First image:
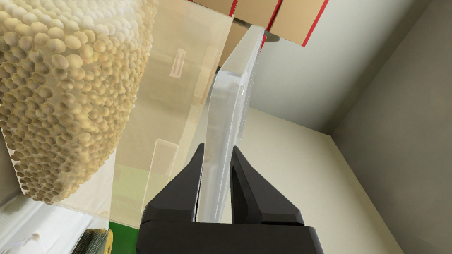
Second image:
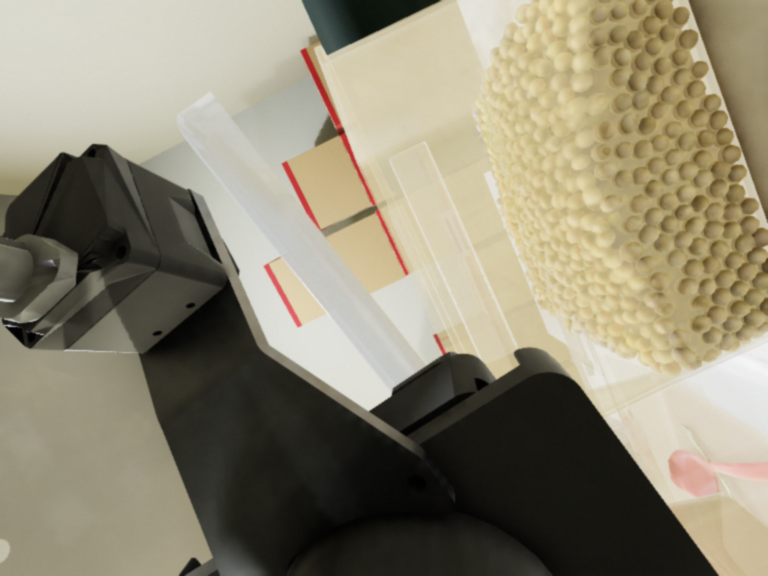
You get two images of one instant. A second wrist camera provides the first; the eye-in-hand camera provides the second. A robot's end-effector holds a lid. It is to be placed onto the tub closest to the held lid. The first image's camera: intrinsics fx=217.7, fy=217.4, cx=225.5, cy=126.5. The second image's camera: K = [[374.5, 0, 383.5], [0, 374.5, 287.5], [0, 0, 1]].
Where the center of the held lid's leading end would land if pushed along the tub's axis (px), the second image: (405, 259)
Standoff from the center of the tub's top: 38.9 mm
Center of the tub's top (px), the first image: (201, 112)
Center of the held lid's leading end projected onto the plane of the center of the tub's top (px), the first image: (200, 114)
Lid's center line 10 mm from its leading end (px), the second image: (348, 289)
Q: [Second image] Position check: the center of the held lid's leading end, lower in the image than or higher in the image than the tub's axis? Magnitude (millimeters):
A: 2.2 mm higher
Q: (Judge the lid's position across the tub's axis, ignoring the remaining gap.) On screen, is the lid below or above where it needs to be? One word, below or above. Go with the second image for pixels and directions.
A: above
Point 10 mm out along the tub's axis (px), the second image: (394, 267)
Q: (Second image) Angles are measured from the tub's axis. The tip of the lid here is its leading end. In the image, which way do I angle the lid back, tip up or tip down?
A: Tip down
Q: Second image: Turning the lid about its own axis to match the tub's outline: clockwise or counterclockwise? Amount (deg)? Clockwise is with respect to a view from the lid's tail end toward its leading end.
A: 1° counterclockwise
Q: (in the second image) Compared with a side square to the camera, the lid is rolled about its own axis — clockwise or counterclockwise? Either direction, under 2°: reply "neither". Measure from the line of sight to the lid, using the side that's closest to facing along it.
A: Clockwise
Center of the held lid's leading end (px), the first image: (228, 124)
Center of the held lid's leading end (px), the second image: (359, 281)
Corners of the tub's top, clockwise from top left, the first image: (235, 12), (213, 78), (155, 247), (198, 122)
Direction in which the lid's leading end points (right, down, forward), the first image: [-0.97, -0.22, 0.10]
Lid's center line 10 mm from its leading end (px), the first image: (235, 125)
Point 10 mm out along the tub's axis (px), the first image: (208, 115)
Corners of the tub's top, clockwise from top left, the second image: (305, 24), (523, 494), (441, 344), (356, 164)
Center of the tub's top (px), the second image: (406, 261)
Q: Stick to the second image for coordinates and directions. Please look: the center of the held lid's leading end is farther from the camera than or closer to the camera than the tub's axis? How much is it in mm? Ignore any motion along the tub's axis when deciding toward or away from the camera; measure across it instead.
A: Unclear from this view: somewhere between 6.0 mm closer and 4.0 mm farther. I'd look again from closer, or from another side.
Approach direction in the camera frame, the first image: [-0.94, -0.32, -0.13]
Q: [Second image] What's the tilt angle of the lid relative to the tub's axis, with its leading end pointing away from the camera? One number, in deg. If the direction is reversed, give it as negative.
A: 6
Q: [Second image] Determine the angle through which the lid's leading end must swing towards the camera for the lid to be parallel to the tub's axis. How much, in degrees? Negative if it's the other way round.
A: 6
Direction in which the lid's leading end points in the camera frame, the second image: [0.78, -0.62, 0.04]
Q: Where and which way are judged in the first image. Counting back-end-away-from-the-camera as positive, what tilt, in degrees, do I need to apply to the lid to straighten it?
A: 13 degrees
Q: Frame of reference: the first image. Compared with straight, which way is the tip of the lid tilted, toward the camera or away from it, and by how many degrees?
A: Away from the camera, 13°
